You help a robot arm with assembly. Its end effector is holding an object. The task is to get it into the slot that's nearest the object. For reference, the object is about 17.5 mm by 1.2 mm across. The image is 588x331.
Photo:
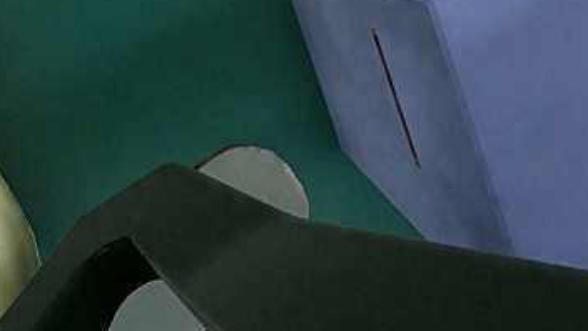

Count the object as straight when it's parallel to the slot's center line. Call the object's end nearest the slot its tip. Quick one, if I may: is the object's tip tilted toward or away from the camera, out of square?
Away
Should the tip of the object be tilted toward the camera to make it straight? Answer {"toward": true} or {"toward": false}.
{"toward": true}
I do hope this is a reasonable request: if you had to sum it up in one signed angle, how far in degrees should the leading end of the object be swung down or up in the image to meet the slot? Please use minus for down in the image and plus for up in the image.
-18°
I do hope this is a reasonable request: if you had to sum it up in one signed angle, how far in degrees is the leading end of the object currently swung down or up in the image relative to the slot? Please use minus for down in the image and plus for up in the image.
+18°
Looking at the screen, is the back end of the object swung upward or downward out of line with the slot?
downward
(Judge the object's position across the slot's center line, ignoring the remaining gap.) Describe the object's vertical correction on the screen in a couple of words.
Move it up
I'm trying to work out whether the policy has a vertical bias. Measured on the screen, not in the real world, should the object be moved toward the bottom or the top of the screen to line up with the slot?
Top
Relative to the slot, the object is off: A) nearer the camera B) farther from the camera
A
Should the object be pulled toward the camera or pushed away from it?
pushed
